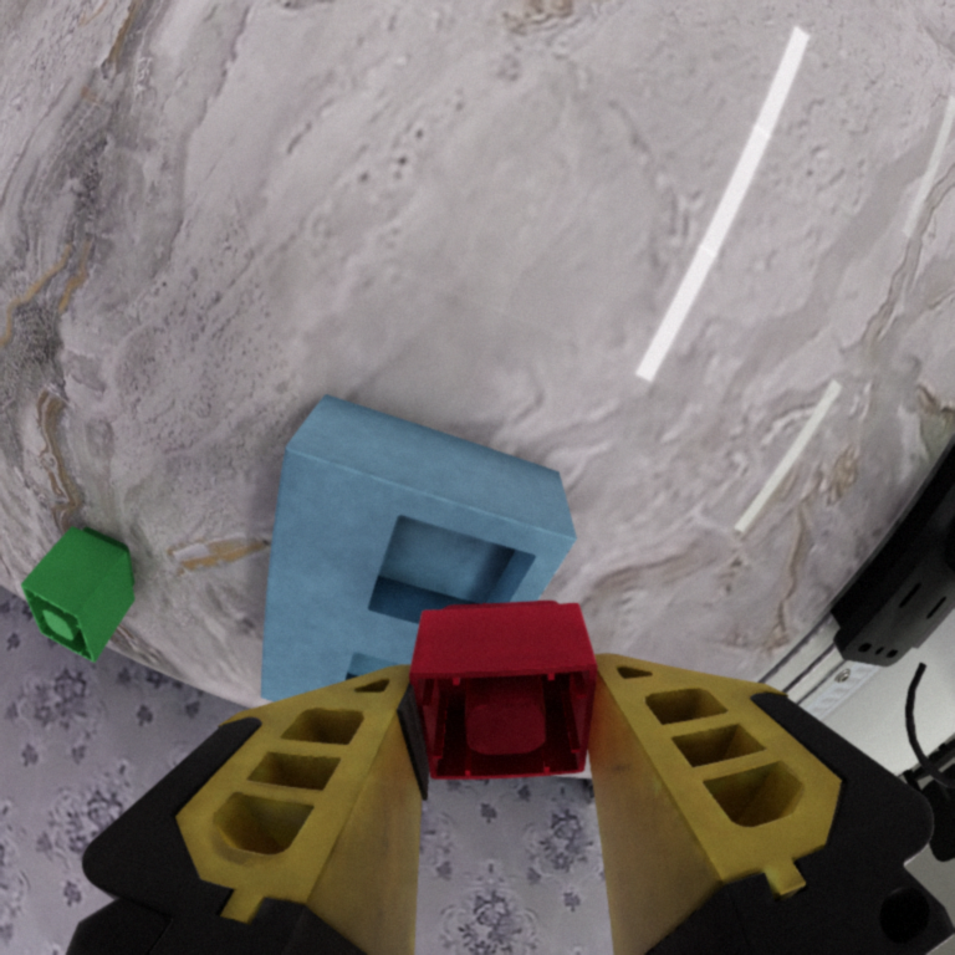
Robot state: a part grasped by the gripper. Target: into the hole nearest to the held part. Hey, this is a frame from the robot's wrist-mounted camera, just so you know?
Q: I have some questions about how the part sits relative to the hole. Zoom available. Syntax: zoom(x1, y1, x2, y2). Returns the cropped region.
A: zoom(250, 360, 750, 860)
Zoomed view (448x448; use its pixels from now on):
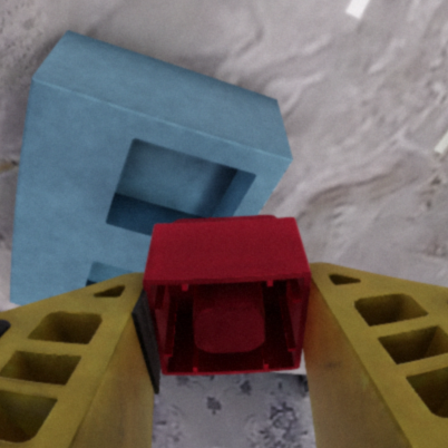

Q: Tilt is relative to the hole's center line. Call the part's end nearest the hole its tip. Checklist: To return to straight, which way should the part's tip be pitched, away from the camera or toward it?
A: The tip should be pitched 12° toward the camera.

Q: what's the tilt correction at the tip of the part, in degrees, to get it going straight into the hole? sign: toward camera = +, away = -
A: +12°

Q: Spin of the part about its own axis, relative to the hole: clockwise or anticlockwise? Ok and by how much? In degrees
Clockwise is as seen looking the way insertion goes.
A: Anticlockwise, 24 degrees

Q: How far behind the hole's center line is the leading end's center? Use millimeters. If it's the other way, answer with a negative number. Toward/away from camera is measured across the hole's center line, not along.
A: -1

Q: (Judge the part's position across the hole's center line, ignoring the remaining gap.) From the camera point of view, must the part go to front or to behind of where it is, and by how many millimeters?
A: To behind, 1 mm

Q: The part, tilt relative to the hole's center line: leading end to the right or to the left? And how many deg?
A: Right, 1 degree

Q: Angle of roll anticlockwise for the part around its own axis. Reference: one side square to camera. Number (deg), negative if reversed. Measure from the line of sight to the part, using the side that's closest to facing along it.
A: 0
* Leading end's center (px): [226, 259]
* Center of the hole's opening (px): [176, 201]
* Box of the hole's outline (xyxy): [104, 137, 257, 251]
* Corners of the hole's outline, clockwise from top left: [133, 137], [257, 174], [211, 251], [104, 223]
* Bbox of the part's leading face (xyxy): [167, 212, 280, 297]
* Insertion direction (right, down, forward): [0.01, -0.52, 0.86]
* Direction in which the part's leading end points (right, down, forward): [0.02, -0.33, 0.95]
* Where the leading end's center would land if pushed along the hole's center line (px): [223, 198]
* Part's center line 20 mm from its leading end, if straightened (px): [229, 328]
